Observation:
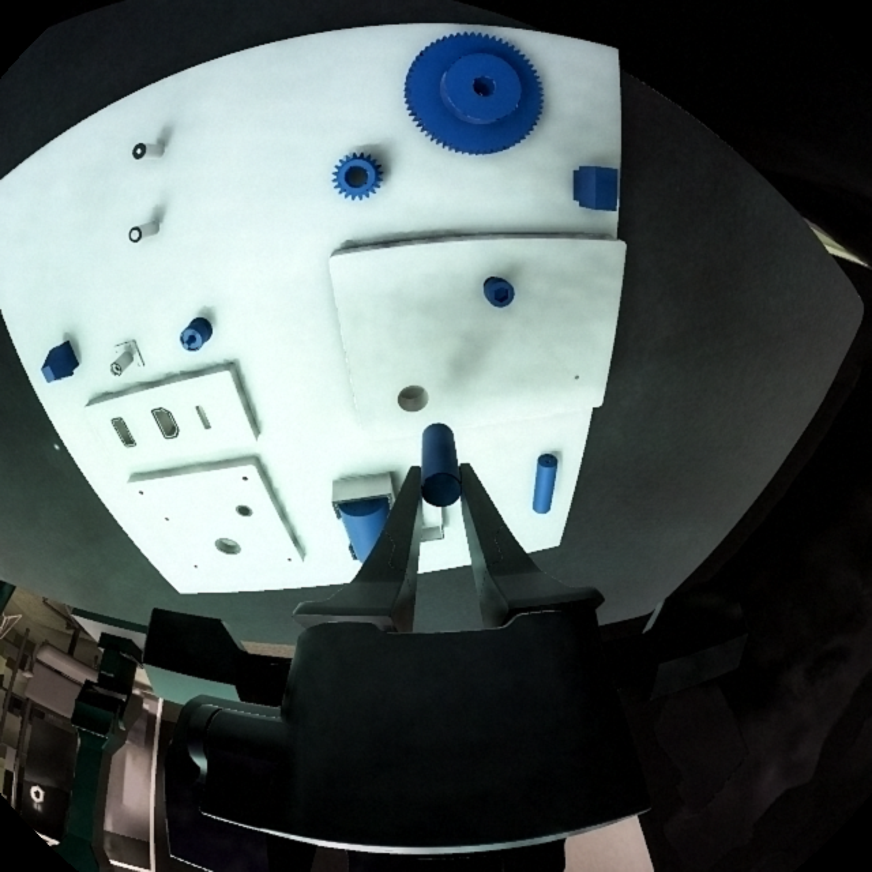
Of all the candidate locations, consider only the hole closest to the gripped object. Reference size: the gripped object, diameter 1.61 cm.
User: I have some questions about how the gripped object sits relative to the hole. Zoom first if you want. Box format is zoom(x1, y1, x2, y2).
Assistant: zoom(300, 330, 500, 530)
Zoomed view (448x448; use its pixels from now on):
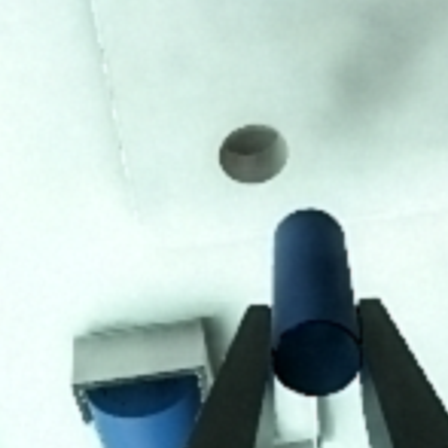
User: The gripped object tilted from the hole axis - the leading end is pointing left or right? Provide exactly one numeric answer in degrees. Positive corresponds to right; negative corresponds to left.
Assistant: 5
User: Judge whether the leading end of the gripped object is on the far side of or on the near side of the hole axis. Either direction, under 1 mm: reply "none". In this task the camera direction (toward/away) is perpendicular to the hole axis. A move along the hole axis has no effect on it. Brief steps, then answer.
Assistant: Leading end at (309, 240), hole at (254, 155)
Gap along the axis ≈ 25.4 mm
Pushed straight in, it lands at (292, 178)
Its miss has a component of 31.8 px to the far side
Scale that way ≈ 3.43 px/mm
Offset = 31.8 / 3.43 = 9.3 mm
Answer: far side
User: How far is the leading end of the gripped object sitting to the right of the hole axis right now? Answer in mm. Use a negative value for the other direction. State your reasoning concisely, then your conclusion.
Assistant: Leading end at (309, 240), hole at (254, 155)
Gap along the axis ≈ 25.4 mm
Pushed straight in, it lands at (292, 178)
Its miss has a component of 31.8 px right
Scale that way ≈ 4.11 px/mm
Offset = 31.8 / 4.11 = 7.7 mm
Answer: 7.7
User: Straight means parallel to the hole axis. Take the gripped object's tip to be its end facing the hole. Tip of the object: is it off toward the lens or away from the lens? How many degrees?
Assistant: Away from the lens, 14°
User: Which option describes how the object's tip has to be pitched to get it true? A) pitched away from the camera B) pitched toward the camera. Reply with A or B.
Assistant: B
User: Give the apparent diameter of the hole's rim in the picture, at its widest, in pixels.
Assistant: 70 px
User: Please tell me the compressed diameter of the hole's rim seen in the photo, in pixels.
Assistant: 59 px
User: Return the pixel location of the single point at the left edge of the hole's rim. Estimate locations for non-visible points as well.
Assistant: (219, 163)
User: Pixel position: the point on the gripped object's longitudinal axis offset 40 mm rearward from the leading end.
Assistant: (315, 333)
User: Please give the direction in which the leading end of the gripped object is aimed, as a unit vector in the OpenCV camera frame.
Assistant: [-0.02, -0.42, 0.91]
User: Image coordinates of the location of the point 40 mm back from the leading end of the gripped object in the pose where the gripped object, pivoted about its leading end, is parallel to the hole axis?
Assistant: (343, 368)
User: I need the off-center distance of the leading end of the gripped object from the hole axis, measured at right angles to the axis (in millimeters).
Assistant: 12.1 mm
